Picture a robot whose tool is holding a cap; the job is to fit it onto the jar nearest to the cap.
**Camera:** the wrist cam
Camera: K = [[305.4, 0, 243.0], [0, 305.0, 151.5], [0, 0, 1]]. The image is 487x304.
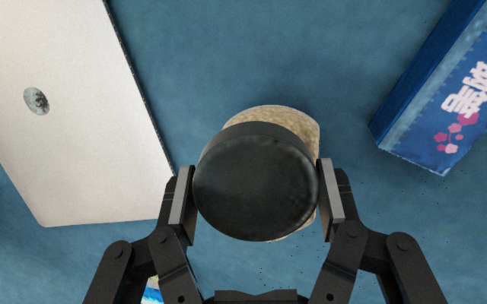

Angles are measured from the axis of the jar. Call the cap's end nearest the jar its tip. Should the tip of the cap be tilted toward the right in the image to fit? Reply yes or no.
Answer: yes

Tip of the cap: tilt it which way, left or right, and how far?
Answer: 11° to the right

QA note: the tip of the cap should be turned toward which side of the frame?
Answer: Right

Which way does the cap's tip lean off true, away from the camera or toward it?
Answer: Away

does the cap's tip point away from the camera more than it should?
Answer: yes

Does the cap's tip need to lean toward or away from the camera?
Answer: It needs to lean toward the camera.

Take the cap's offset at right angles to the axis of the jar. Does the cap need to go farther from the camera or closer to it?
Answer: Farther from the camera, by 28.0 mm.
